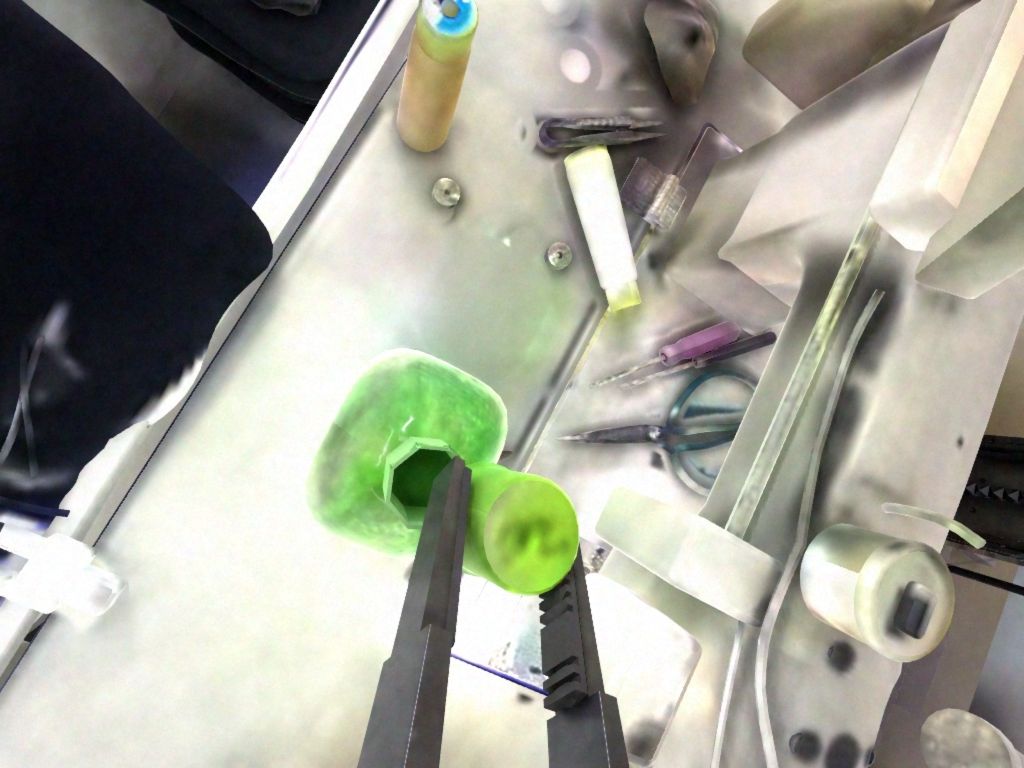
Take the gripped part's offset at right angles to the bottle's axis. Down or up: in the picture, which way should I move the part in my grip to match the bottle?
up
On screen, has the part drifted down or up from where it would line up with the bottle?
Down
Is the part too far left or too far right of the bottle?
right
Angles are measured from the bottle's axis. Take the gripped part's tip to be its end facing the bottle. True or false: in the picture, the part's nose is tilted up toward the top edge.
False
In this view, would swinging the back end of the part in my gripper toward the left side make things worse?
No
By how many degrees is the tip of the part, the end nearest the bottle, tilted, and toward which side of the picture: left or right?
11° to the left
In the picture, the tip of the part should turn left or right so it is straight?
right
